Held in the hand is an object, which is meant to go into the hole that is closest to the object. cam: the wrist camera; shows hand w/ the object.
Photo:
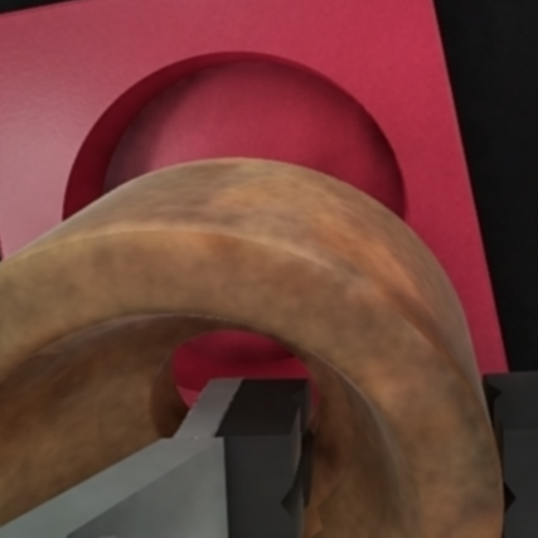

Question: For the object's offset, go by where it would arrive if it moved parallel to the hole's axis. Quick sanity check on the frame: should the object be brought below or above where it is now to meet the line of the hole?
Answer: Above
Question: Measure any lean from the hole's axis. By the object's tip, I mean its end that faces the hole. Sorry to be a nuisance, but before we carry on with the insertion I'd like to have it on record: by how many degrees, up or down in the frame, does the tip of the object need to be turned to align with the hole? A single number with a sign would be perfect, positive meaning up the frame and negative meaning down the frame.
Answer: -12°
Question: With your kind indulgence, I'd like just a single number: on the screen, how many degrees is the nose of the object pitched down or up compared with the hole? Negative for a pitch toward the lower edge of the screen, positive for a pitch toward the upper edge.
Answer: +12°
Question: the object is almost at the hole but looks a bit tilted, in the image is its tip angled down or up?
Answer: its tip is angled up.
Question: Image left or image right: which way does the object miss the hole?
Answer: Image right
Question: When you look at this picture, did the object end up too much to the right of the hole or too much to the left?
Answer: right
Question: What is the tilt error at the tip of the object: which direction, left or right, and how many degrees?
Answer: Right, 2°
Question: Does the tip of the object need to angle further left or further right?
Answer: Further left
